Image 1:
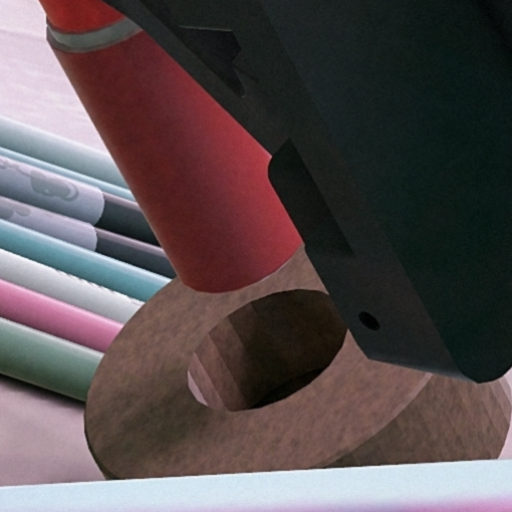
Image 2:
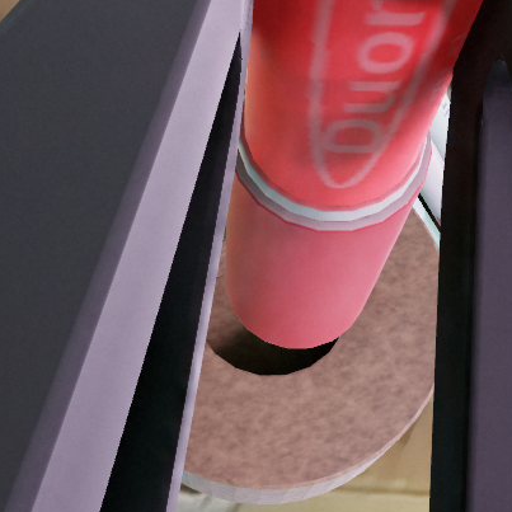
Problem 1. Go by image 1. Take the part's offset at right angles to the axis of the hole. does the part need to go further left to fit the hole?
yes
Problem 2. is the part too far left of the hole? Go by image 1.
no
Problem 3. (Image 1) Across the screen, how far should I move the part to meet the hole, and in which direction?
3.9 mm to the left
